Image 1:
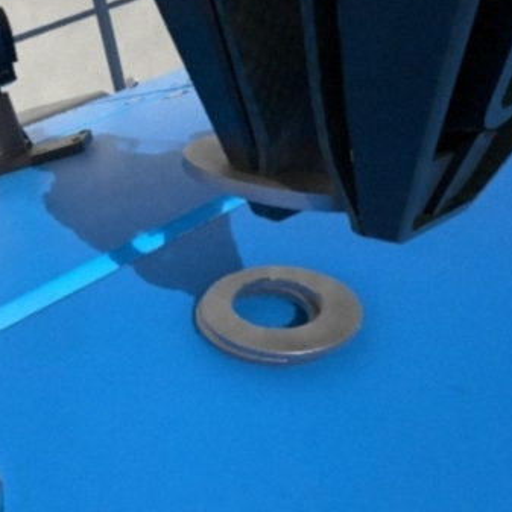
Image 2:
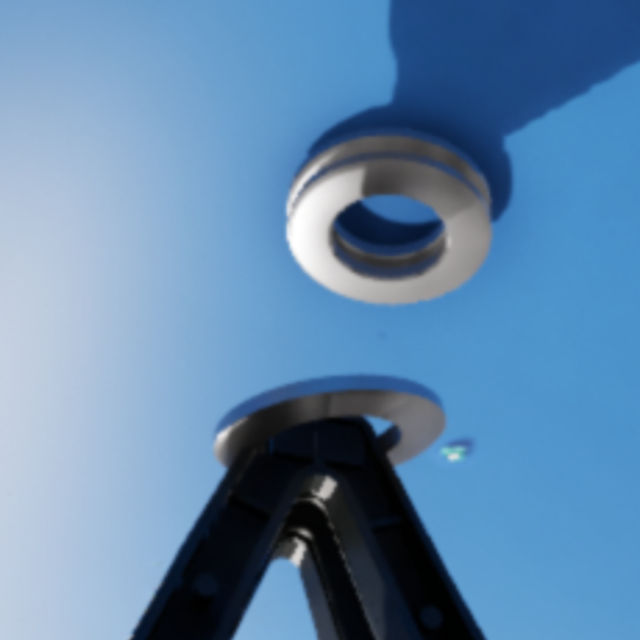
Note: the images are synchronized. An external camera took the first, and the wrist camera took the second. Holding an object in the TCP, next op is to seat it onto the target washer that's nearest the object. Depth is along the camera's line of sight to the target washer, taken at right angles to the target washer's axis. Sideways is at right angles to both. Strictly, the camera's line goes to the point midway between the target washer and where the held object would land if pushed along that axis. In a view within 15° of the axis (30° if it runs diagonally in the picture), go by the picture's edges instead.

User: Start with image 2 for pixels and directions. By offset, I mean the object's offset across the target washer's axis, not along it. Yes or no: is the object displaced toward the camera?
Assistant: No

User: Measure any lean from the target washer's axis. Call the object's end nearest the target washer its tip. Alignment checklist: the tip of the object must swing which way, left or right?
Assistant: right

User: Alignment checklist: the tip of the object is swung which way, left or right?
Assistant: left

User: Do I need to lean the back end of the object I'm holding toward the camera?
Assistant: Yes.

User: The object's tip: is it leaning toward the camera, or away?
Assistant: toward

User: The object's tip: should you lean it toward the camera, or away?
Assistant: away

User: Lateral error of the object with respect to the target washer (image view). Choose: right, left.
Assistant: Left

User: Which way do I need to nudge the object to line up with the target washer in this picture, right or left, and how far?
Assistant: Right, 7 mm
